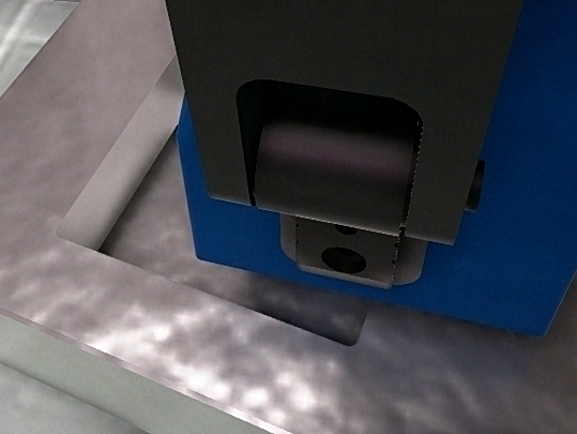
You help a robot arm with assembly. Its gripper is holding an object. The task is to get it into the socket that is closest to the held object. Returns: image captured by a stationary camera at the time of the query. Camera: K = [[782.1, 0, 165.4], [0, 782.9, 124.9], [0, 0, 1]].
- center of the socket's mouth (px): (254,166)
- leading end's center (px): (384,164)
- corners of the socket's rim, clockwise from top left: (185,39), (443,102), (354,348), (52,234)
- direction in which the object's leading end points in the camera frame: [0.12, 0.67, 0.73]
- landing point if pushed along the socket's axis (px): (382,181)
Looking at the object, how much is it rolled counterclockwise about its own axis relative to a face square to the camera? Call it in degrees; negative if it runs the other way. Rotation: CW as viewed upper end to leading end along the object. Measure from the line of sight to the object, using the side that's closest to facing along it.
-3
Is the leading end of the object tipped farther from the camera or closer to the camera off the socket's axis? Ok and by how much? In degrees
0°
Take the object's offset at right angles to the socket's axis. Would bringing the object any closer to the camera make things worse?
Yes
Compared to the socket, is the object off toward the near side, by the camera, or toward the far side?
Toward the near side, 2.4 mm.
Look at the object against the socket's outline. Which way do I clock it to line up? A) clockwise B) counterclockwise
A
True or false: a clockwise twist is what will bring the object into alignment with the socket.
True
